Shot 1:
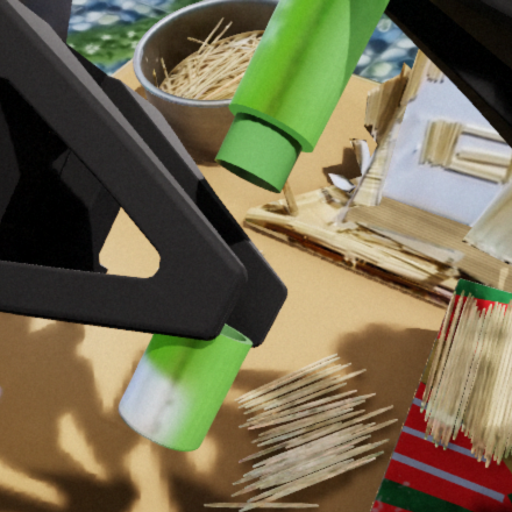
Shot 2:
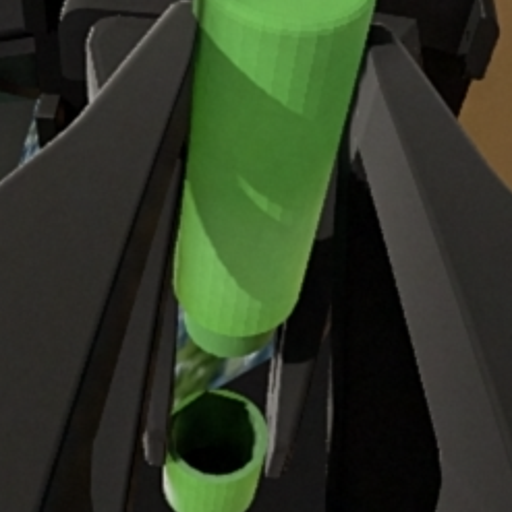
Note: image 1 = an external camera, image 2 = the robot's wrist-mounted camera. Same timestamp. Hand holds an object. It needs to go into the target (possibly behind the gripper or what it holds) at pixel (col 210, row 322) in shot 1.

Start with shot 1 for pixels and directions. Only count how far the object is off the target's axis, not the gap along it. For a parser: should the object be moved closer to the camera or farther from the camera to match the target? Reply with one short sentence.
It should be moved closer to the camera.

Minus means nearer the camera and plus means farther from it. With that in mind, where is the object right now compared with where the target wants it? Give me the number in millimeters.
+3.3 mm

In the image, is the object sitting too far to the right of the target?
No
